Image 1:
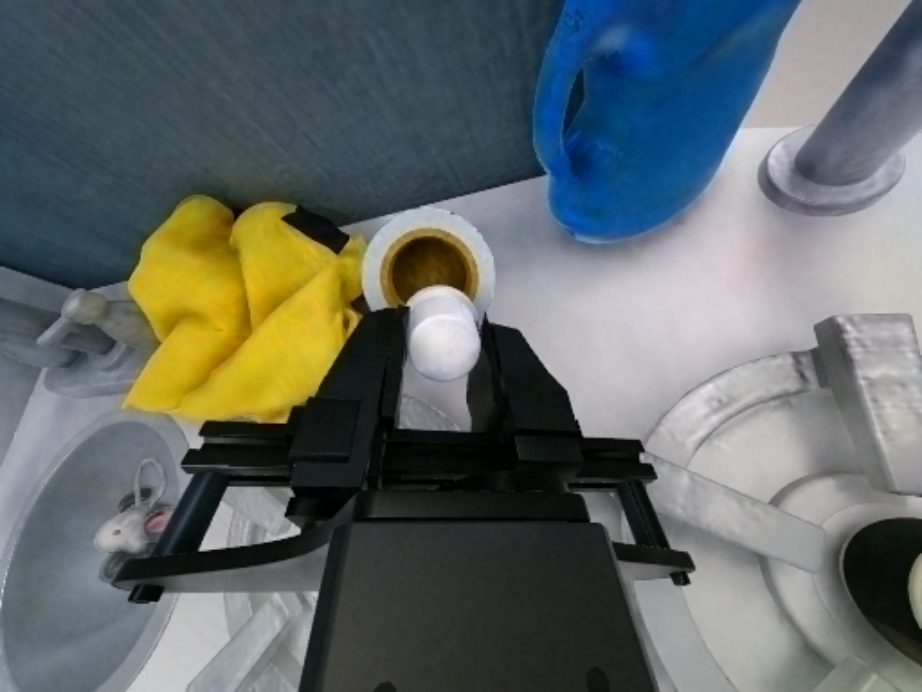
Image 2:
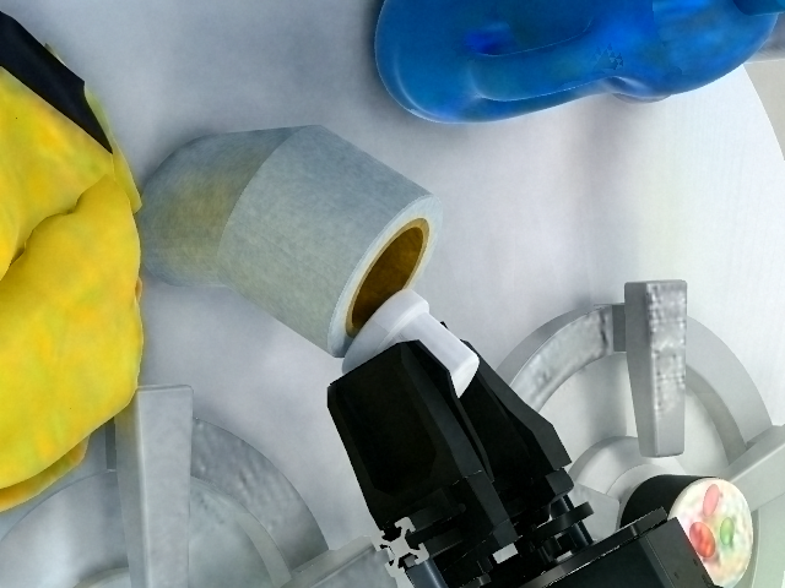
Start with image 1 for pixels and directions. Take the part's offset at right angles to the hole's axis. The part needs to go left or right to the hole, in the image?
Left

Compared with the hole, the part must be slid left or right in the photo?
Left

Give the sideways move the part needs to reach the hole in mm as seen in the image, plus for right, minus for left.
-2.8 mm

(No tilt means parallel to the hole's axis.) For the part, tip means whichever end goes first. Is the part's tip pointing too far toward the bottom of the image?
No

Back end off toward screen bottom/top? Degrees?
Toward screen bottom, 6°

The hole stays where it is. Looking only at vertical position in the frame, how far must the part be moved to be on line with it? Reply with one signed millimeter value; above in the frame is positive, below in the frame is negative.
+14.0 mm

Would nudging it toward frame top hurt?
No

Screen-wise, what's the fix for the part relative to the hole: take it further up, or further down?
Take it further up on the screen.
